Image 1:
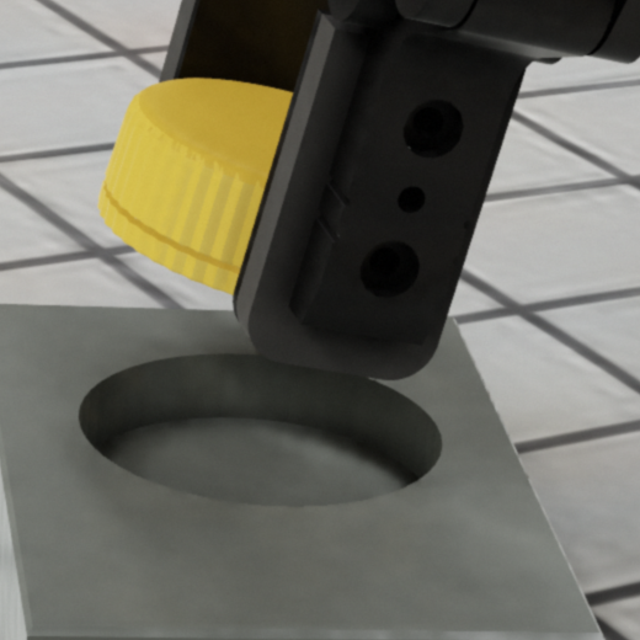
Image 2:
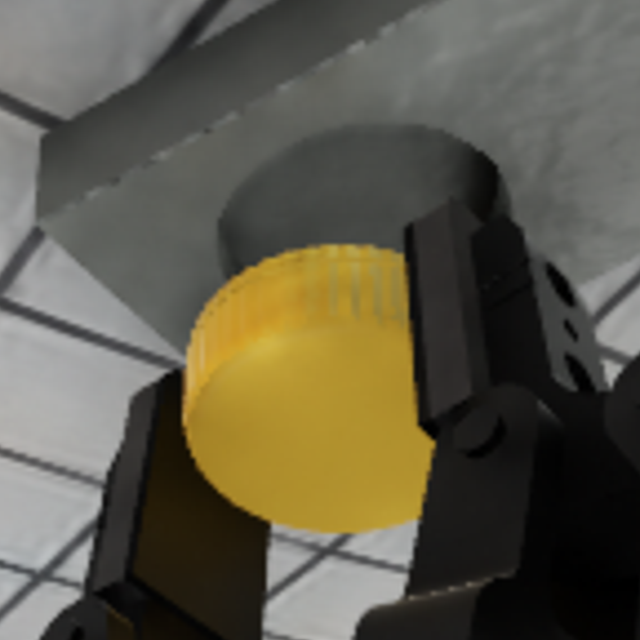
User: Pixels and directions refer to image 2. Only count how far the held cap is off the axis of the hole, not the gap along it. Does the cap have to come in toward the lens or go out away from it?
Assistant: in

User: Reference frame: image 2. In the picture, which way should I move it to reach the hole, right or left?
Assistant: right

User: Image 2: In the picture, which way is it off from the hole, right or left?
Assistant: left

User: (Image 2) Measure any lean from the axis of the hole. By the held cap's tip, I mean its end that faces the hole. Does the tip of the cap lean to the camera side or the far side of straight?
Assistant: It leans to the far side, by 9°.

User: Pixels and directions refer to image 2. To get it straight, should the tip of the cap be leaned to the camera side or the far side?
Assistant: Lean it 9° to the camera side.

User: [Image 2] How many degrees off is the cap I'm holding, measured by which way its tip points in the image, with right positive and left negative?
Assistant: 6°

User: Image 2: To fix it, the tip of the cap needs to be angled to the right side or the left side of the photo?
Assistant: It needs to be angled to the left side.

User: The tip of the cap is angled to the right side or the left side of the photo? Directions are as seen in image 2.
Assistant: It is angled to the right side.
